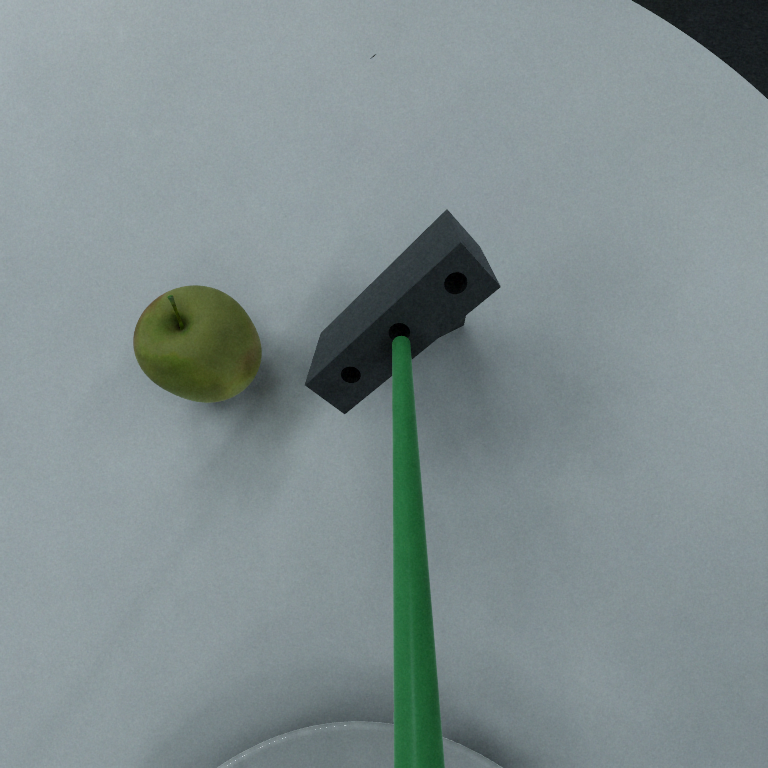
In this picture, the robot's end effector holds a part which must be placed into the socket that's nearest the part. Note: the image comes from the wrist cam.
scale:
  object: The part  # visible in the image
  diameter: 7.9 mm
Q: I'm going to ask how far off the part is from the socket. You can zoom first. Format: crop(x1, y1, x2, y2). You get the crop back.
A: crop(360, 290, 460, 390)
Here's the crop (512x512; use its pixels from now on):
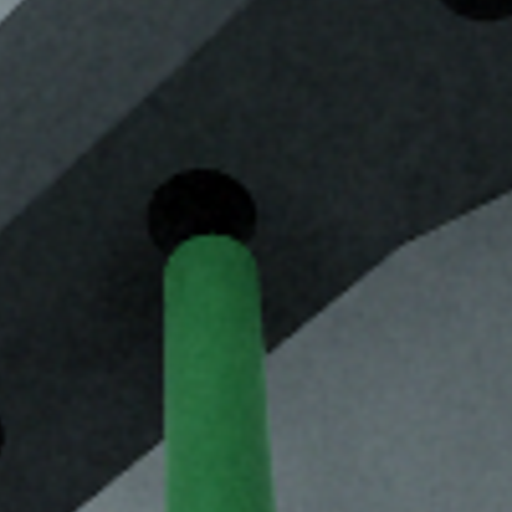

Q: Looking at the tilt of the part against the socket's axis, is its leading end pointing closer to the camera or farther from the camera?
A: farther

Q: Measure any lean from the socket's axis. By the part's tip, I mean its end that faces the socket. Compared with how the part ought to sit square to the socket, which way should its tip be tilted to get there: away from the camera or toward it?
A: Toward it

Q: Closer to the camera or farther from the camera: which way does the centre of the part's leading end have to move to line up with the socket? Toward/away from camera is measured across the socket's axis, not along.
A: closer

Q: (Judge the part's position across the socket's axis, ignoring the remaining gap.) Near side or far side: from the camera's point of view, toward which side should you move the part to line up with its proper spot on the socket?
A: Near side

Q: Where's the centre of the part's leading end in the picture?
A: (211, 276)

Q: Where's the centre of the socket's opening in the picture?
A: (201, 218)

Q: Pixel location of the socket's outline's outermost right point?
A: (256, 217)

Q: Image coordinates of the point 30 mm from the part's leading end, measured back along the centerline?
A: (219, 471)

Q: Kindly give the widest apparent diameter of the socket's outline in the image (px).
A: 110 px

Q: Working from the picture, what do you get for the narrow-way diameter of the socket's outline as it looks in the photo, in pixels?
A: 97 px

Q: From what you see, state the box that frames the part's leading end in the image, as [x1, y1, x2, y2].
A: [164, 234, 257, 317]

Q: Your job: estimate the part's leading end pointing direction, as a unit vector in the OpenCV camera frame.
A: [0.01, -0.55, 0.83]

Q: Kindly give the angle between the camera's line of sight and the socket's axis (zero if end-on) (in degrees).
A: 29°

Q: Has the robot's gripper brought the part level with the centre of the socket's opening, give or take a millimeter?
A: no

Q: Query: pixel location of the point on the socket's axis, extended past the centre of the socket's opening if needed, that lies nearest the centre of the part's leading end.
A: (201, 248)

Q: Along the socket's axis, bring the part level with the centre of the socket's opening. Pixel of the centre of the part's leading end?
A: (210, 246)
